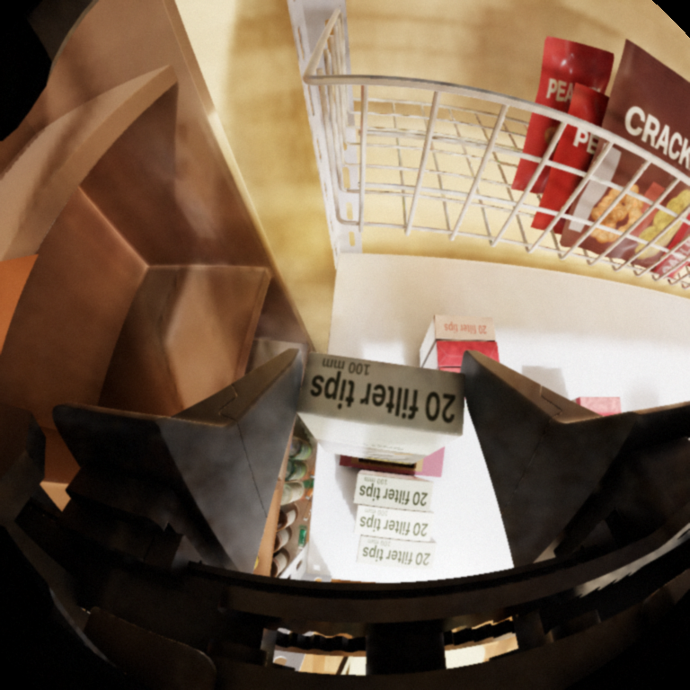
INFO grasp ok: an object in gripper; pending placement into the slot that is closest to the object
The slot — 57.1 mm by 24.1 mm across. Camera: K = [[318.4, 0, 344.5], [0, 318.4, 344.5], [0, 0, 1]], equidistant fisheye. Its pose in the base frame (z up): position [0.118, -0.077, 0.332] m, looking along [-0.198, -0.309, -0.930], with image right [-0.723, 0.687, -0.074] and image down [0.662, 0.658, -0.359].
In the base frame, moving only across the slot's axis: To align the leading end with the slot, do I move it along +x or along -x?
-x
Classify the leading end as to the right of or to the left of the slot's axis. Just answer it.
Left
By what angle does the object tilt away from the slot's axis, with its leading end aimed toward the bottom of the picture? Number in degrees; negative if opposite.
5
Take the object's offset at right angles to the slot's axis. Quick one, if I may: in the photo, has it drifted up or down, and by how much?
Up, 4.5 mm
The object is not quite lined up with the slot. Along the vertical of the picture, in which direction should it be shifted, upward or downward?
Downward
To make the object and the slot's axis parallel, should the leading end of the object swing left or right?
Right
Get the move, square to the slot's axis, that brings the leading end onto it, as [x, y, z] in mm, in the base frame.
[-9.5, 15.3, 0.0]
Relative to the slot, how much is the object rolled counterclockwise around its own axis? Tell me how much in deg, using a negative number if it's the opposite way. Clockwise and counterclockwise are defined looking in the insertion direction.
-1
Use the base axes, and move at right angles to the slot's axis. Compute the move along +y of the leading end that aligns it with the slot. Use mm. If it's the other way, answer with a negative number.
15.3
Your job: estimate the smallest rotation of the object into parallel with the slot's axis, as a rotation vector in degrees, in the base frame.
[-2, 5, 0]
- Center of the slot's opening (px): [388, 453]
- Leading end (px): [371, 441]
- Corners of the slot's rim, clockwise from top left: [361, 437], [418, 444], [415, 468], [357, 461]
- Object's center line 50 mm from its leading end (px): [375, 425]
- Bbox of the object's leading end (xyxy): [324, 417, 416, 465]
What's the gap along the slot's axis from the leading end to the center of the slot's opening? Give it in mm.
Hard to tell when looking along the axis: roughly 102 to 134 mm. A look from the side would help.
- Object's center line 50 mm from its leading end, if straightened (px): [371, 435]
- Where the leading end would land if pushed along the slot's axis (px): [370, 449]
